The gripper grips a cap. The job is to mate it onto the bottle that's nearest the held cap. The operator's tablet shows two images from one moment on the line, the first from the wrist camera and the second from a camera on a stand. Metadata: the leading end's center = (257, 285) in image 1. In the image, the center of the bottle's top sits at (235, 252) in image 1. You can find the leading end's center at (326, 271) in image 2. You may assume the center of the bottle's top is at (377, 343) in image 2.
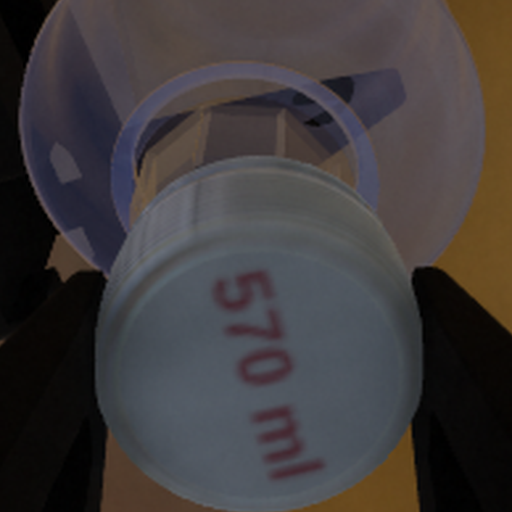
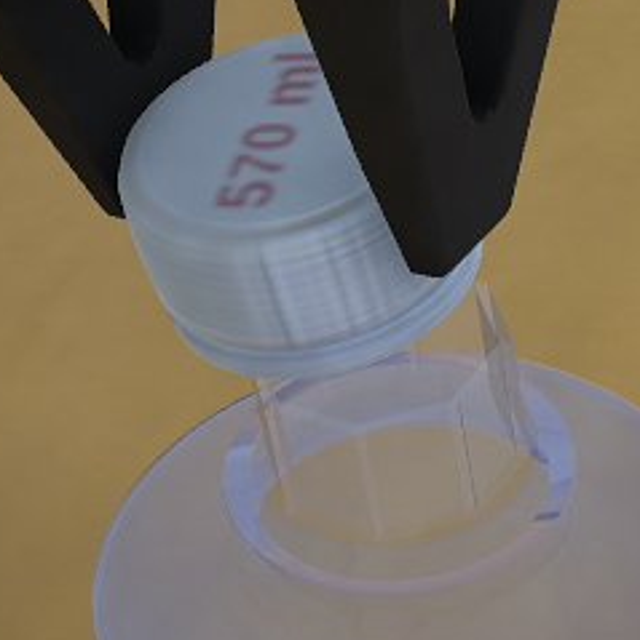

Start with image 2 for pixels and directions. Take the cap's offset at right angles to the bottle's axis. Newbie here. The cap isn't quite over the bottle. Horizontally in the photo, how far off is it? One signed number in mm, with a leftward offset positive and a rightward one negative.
+3.7 mm
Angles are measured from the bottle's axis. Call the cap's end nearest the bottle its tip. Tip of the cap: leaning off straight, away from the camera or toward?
Away
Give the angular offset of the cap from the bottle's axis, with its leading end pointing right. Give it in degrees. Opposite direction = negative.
6
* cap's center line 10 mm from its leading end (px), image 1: (258, 332)
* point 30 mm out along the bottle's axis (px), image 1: (215, 418)
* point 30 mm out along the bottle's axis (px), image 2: (333, 102)
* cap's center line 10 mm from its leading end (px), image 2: (302, 195)
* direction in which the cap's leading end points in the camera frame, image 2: [0.19, 0.73, 0.66]
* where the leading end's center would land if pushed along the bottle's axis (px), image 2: (341, 347)
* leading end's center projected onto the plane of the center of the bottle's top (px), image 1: (261, 239)
